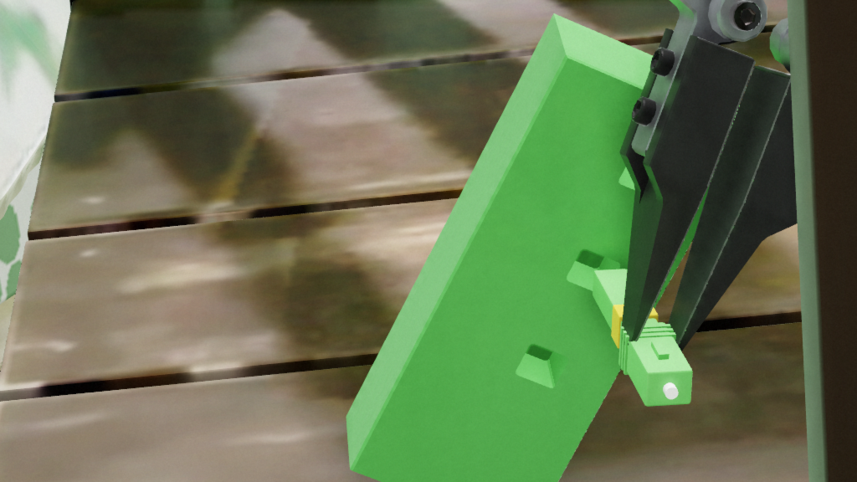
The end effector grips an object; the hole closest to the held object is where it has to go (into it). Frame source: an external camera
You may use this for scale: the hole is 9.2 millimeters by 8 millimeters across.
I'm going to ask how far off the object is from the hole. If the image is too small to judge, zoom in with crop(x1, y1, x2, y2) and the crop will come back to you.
crop(540, 220, 670, 350)
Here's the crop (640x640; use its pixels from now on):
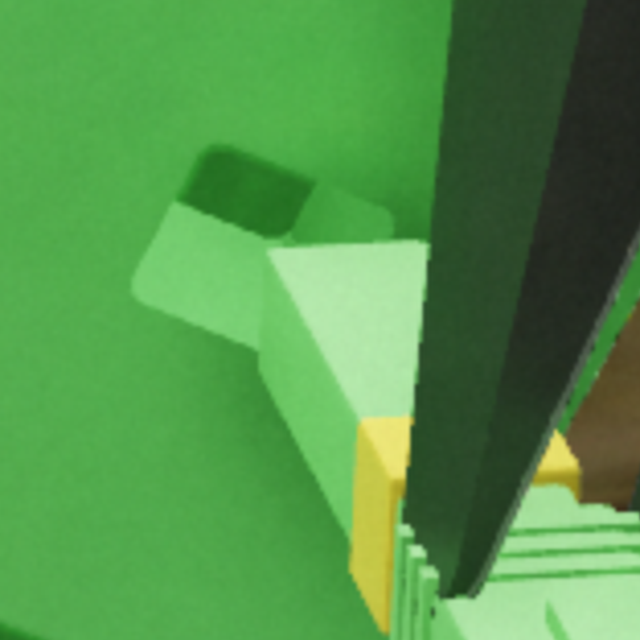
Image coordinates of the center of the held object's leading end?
(341, 305)
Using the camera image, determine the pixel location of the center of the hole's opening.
(263, 255)
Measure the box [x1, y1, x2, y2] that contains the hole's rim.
[123, 136, 403, 373]
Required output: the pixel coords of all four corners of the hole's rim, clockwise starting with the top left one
(208, 136), (403, 216), (317, 373), (123, 295)
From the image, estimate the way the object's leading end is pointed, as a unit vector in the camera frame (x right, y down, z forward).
[-0.16, -0.39, 0.91]
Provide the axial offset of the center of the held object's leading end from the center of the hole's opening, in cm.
0.24
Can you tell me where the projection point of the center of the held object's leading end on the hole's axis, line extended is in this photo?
(269, 280)
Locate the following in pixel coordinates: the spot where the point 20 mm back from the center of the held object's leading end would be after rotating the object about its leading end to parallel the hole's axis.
(402, 525)
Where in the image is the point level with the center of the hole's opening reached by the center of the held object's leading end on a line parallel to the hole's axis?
(334, 280)
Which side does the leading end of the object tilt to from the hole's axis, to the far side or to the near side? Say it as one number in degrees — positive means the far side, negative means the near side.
1
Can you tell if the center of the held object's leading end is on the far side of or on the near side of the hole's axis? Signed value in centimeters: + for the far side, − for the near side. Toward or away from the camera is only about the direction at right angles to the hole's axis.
0.20
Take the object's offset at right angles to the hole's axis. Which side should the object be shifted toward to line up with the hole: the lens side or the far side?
the lens side
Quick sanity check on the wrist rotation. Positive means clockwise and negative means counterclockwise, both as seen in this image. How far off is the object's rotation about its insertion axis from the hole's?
-24°
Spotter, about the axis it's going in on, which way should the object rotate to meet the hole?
Clockwise
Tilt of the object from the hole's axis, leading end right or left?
Left
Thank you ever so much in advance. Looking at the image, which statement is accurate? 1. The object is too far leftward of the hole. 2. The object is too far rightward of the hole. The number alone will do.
2
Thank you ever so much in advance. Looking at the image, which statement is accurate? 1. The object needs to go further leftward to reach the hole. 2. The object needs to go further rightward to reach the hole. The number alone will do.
1
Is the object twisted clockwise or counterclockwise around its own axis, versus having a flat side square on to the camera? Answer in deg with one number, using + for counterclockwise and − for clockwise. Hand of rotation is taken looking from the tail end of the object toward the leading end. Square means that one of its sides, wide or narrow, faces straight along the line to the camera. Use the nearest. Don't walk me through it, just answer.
-29
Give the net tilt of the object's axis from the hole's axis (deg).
6
